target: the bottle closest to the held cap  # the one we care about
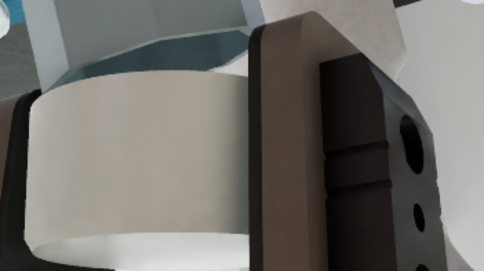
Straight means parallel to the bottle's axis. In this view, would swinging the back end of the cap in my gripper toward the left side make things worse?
Yes
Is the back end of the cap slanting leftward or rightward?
It slants leftward.
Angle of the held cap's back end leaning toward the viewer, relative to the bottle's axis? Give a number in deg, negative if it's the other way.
9
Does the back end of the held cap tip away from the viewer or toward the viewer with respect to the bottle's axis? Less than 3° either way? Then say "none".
toward
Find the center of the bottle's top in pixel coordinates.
[157, 66]
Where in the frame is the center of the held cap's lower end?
[170, 116]
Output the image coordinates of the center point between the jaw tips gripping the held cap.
[175, 125]
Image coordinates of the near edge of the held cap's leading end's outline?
[164, 70]
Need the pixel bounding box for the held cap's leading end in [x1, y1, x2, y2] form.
[31, 70, 310, 151]
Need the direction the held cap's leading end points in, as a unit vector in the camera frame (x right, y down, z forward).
[-0.01, -0.93, 0.36]
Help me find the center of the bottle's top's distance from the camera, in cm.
11.2 cm
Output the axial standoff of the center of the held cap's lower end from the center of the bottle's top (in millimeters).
6.7 mm
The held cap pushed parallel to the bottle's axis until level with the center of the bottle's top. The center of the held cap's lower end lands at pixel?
[158, 67]
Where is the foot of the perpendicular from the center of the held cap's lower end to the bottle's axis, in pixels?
[170, 116]
